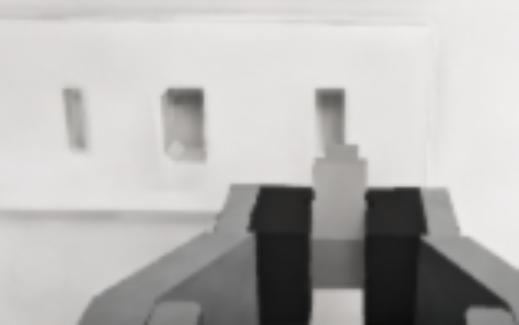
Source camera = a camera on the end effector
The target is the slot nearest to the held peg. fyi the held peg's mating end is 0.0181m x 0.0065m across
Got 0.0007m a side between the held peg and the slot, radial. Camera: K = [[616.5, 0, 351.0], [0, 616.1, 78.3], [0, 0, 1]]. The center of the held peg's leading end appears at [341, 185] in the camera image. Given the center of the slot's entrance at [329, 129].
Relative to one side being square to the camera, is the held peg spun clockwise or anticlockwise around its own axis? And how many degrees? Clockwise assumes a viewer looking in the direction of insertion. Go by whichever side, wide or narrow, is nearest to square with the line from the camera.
anticlockwise, 2 deg

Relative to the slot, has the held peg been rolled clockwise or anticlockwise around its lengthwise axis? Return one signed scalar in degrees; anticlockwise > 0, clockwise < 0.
0

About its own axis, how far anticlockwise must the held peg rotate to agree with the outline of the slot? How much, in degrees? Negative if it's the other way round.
0

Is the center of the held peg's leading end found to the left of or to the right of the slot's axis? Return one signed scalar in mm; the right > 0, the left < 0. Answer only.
3.7

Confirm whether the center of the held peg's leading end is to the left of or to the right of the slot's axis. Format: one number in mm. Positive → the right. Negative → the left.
3.7

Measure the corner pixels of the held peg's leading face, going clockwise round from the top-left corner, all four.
[325, 144], [358, 144], [357, 225], [325, 225]

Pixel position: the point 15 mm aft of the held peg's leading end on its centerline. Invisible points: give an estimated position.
[339, 227]

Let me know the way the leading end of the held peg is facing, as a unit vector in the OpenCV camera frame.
[0.01, -0.33, 0.94]

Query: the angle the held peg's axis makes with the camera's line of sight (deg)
29 deg

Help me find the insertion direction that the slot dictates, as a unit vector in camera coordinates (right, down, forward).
[0.00, -0.24, 0.97]

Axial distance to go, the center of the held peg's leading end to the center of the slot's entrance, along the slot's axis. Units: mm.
Can't tell exactly from this far: roughly 22 to 38 mm. A closer look would help.

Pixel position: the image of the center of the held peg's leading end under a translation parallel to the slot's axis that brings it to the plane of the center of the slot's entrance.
[344, 129]
